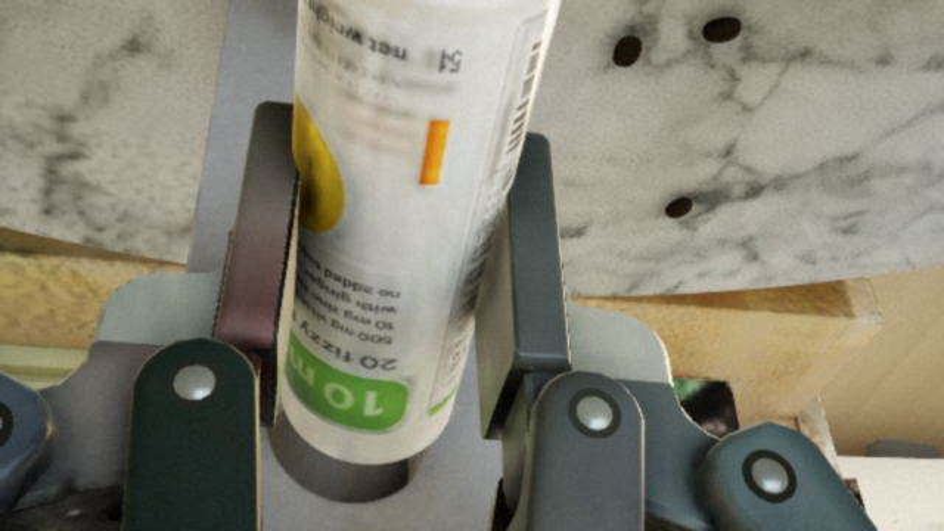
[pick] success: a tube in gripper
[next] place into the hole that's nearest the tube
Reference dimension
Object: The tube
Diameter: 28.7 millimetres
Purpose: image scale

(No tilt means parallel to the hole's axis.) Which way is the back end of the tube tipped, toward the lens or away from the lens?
Away from the lens
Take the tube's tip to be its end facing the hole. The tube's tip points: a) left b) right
b
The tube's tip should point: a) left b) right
a
